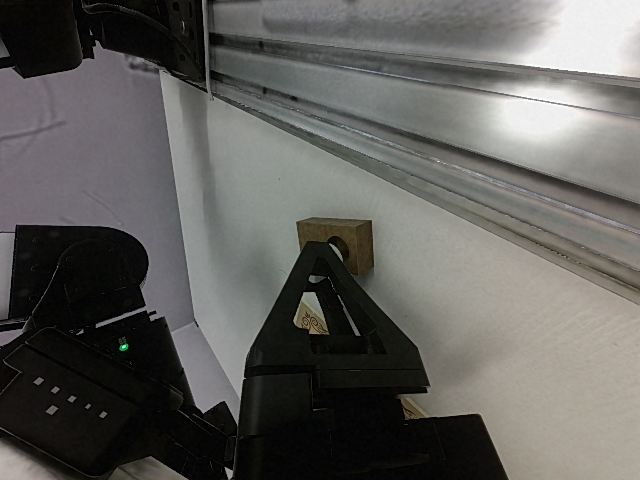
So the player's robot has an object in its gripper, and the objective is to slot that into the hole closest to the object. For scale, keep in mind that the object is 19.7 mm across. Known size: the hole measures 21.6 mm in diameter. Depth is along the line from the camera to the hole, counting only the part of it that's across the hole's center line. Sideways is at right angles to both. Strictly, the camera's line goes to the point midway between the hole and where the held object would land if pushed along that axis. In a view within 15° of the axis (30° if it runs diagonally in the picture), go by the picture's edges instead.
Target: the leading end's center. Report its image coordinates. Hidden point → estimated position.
[332, 256]
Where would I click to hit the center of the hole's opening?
[337, 250]
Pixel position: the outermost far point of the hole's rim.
[328, 254]
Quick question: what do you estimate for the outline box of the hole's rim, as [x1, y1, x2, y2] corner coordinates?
[326, 235, 348, 263]
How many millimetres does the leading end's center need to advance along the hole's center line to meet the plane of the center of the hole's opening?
11.4 mm
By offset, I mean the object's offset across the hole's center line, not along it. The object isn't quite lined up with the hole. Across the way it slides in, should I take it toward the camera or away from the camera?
away
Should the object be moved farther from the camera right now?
Yes
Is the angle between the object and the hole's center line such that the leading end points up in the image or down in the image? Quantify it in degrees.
2° up
